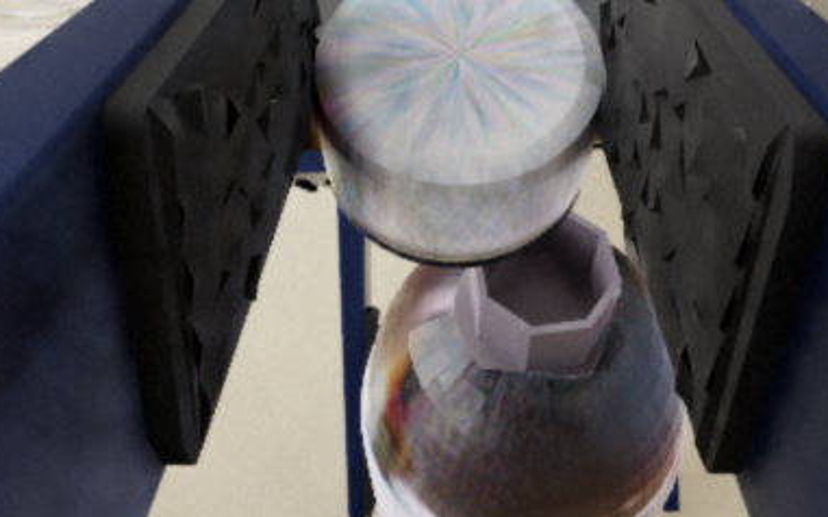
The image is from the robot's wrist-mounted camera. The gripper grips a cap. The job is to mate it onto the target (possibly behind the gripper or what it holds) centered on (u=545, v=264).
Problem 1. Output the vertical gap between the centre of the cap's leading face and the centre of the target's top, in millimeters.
46

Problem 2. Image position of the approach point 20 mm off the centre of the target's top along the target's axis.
[557, 198]

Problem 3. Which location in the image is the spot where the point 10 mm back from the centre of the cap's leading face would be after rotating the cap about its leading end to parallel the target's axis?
[457, 92]

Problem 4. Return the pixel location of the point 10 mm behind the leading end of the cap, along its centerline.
[457, 99]

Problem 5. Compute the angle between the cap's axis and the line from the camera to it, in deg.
32

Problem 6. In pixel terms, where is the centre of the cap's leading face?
[456, 146]

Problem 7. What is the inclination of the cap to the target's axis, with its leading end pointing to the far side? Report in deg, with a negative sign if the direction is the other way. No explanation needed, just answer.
6

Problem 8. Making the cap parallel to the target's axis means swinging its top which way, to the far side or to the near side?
Far side

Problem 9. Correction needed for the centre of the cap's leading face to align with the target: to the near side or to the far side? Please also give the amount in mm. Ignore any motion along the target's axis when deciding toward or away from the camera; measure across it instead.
12 mm to the far side

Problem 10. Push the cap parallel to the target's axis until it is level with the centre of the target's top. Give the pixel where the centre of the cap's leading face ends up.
[452, 320]

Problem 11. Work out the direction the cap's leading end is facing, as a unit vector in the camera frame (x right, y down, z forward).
[-0.03, 0.59, 0.81]
